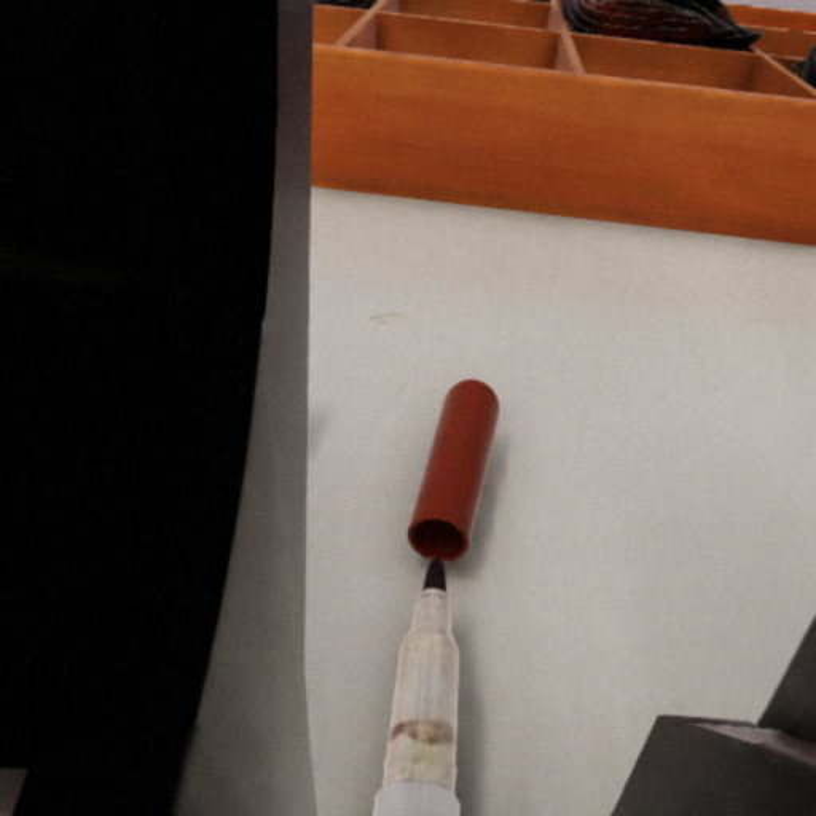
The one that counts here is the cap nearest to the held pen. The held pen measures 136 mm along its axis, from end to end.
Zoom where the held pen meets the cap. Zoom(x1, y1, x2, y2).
zoom(270, 330, 700, 760)
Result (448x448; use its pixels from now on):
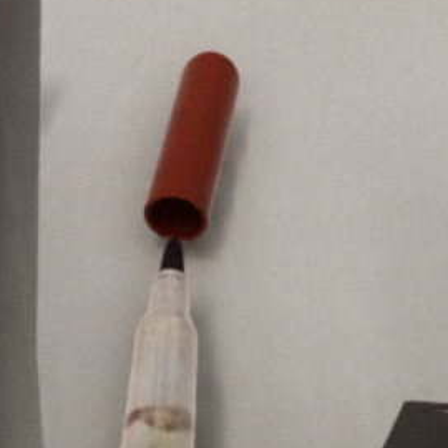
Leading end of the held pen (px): (174, 238)
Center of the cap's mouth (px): (175, 219)
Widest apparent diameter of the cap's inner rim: 55 px
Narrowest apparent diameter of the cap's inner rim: 38 px
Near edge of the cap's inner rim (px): (180, 199)
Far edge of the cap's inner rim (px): (170, 237)
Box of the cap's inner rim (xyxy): [148, 198, 202, 239]
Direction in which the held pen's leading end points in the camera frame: [0.09, -0.63, 0.77]
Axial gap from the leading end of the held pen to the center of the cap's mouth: 12 mm
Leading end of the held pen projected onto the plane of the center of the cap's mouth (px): (188, 182)
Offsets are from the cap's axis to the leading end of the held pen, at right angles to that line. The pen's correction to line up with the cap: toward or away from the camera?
Away
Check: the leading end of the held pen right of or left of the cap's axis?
Right
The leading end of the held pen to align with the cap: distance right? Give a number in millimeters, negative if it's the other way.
-1
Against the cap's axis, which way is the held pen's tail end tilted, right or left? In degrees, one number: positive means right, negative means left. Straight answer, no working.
7
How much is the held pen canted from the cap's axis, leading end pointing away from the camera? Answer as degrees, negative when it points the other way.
-2
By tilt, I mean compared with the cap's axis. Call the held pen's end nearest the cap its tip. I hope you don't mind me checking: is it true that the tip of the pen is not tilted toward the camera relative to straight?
No
